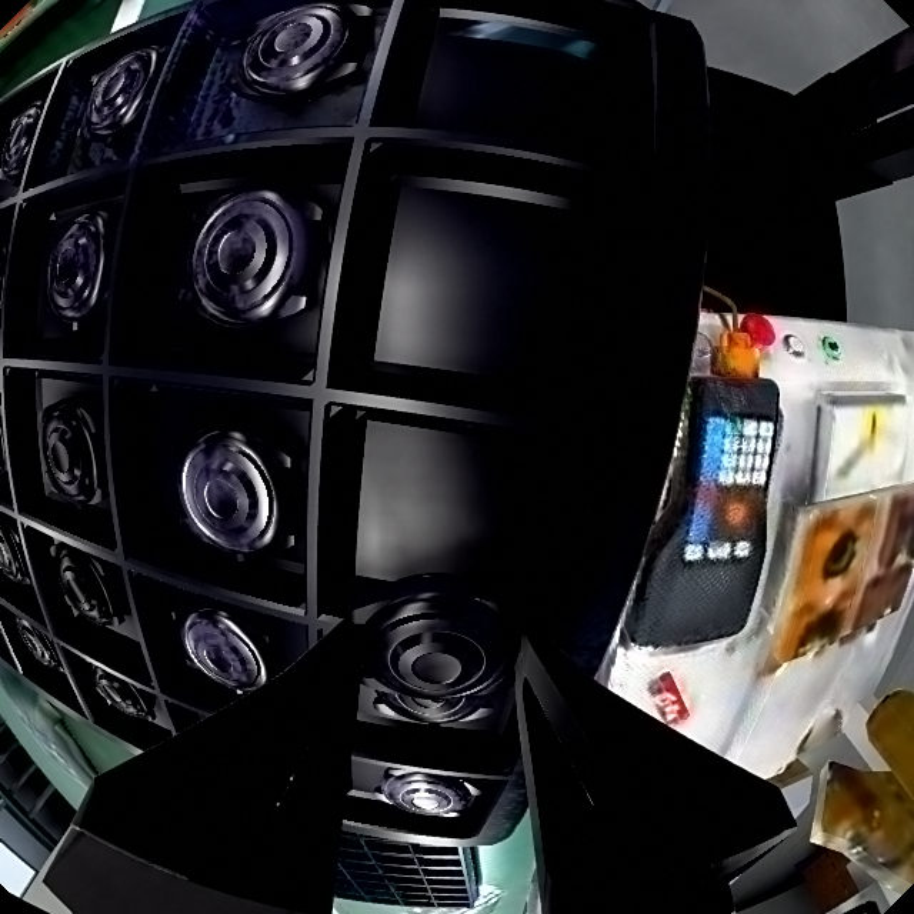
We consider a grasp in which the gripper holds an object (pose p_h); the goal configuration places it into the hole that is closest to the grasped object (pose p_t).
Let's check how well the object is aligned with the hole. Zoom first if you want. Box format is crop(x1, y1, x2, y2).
crop(120, 200, 690, 770)
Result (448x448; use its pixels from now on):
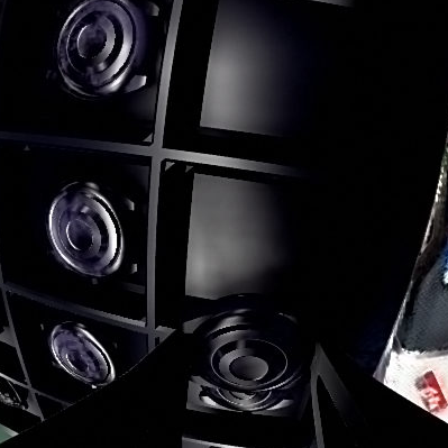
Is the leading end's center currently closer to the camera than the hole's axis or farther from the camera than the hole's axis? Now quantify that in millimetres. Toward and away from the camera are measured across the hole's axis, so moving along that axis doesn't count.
Farther, 21.6 mm
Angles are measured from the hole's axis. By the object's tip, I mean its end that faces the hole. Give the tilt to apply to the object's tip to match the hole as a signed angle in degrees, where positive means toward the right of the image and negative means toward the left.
+4°
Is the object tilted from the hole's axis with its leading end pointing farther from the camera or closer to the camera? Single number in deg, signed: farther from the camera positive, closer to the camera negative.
-8
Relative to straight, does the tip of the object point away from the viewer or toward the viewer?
toward
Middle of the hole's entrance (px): (262, 271)
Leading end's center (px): (250, 338)
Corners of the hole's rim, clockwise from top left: (161, 159), (392, 194), (345, 356), (155, 329)
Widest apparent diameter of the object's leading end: 124 px
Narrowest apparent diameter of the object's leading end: 85 px
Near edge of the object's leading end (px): (256, 290)
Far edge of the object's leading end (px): (245, 375)
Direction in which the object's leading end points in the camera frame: [-0.02, -0.39, 0.92]
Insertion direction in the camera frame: [0.04, -0.25, 0.97]
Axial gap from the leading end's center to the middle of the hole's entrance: 6.1 mm
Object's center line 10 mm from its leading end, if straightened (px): (247, 358)
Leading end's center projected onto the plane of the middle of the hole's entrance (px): (251, 327)
